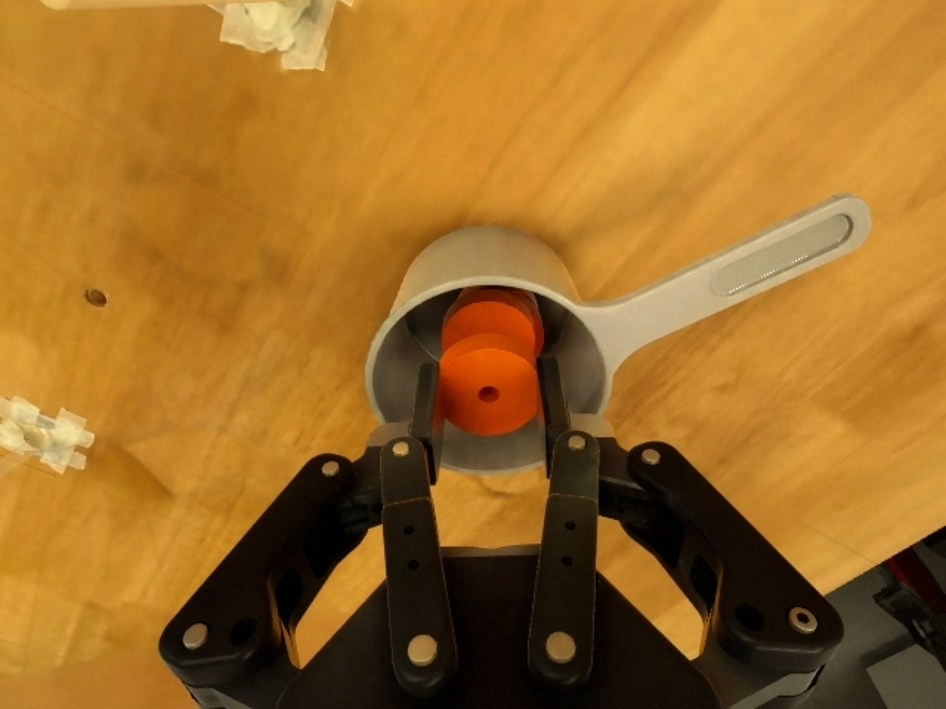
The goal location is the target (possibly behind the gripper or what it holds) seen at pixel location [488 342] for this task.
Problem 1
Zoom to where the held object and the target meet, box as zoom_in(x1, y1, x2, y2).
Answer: zoom_in(410, 240, 610, 440)
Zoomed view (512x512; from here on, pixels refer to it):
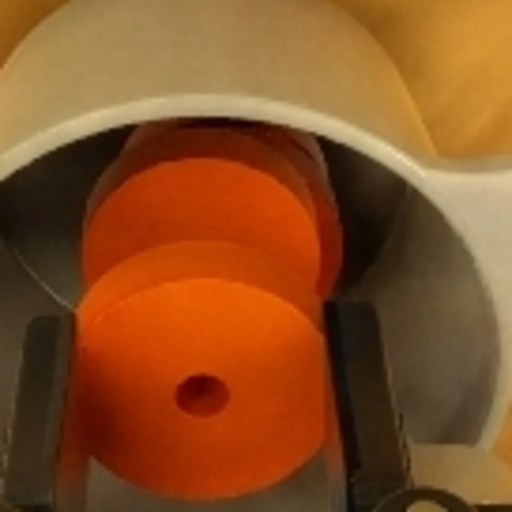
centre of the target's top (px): [200, 264]
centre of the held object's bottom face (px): [201, 351]
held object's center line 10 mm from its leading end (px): [202, 396]
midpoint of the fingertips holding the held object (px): [202, 362]
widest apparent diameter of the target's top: 241 px
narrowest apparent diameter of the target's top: 199 px
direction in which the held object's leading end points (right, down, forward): [0.01, -0.56, 0.83]
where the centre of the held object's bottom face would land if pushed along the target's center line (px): [199, 253]
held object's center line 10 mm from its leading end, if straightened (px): [202, 397]
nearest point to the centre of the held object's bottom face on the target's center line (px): [202, 362]
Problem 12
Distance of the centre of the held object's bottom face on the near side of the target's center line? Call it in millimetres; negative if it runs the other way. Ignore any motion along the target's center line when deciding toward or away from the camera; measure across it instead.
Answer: 1.9
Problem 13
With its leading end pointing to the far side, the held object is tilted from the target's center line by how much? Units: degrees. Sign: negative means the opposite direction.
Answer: 0
